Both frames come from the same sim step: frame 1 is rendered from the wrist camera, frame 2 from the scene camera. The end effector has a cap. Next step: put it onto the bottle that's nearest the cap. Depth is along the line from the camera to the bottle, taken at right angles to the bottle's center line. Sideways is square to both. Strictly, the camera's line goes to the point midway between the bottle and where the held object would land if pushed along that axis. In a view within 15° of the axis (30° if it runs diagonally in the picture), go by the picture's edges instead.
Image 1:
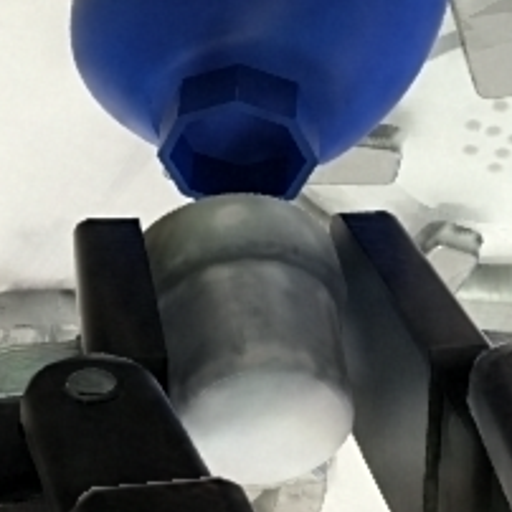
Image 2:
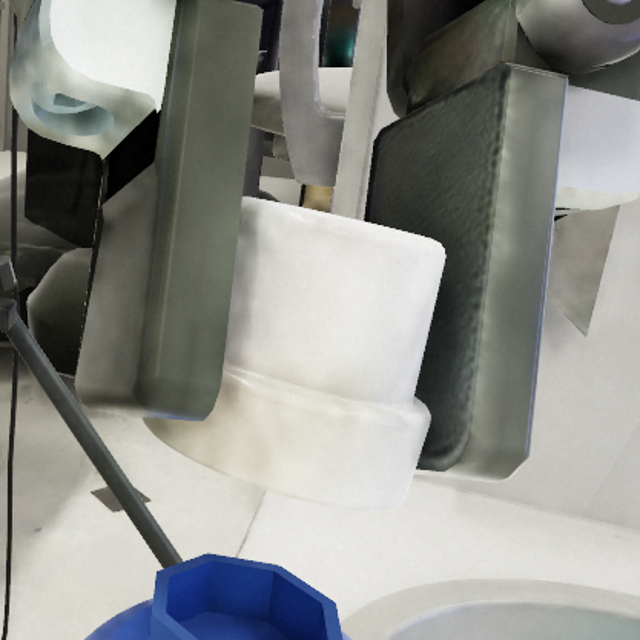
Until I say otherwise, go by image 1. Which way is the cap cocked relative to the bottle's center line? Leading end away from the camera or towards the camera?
away
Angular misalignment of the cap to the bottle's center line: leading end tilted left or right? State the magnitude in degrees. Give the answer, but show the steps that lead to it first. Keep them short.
Leading end at (228, 271)
20 mm back along its center line: (258, 402)
If it were straight, that would be at (216, 416)
The difference has a component of 40.4 px right
At about 9.71 px/mm, that's 40.4 / 9.71 = 4.2 mm
Its back end leans asin(4.2 / 20) = 12° that way, so its leading end points left
Answer: left, 12 deg
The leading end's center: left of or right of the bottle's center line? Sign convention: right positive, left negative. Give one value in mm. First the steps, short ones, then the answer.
Leading end at (228, 271), bottle at (236, 159)
Gap along the axis ≈ 17.8 mm
Pushed straight on, it lands at (237, 160)
Its miss has a component of 0.6 px right
Scale that way ≈ 8.24 px/mm
Offset = 0.6 / 8.24 = 0.1 mm
Answer: 0.1
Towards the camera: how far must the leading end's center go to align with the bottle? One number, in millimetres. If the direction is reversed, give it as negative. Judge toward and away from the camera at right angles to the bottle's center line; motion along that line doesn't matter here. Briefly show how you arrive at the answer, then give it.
Image 1: leading end at (228, 271), bottle at (236, 159)
Image 2: leading end at (266, 454), bottle at (244, 607)
Let g be the gap along the axis, d the offset away from image 1's camera, and s the offset to the right in image 1
s ≈ 0.1 mm
In image 1 it looks 12.9 mm out along the axis: 0.72 g + 0.69 d = 12.9
In image 2 it looks 14.5 mm out along the axis: 0.82 g - 0.53 d + 0.23 s = 14.5
Solving: g = 17.8 mm, d = 0.2 mm
Answer: 0.2
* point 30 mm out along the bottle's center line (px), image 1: (220, 356)
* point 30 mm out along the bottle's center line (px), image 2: (281, 336)
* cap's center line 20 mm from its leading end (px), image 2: (325, 255)
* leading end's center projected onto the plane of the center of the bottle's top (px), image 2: (245, 608)
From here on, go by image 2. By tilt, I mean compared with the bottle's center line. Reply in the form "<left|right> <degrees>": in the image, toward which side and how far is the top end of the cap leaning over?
right 8
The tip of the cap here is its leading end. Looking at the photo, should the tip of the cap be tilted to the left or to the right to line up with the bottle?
To the right.
